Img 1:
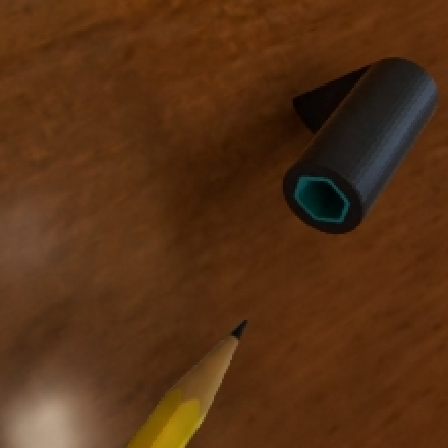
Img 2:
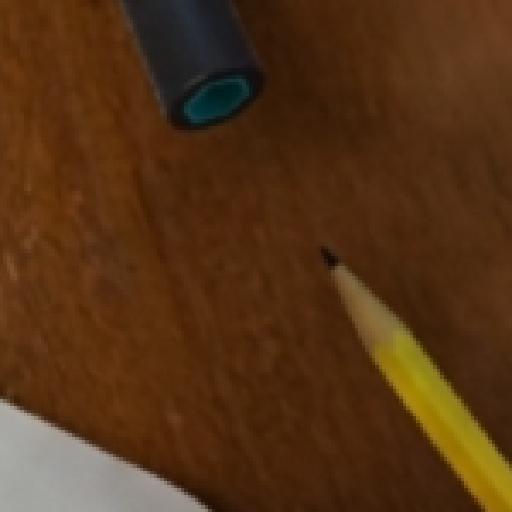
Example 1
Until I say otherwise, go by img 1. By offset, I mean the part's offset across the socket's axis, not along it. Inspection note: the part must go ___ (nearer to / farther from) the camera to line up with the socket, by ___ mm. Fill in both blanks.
Nearer to, 5 mm

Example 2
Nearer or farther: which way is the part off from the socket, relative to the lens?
Farther

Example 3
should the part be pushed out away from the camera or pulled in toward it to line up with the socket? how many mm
pulled in toward the camera, 5 mm

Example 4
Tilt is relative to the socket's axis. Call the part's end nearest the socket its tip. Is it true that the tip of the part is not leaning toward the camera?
No

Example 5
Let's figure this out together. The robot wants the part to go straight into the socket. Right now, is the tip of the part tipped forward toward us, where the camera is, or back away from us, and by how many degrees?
Forward toward us, 10 degrees.

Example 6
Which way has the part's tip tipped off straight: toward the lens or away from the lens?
Toward the lens, by 10°.
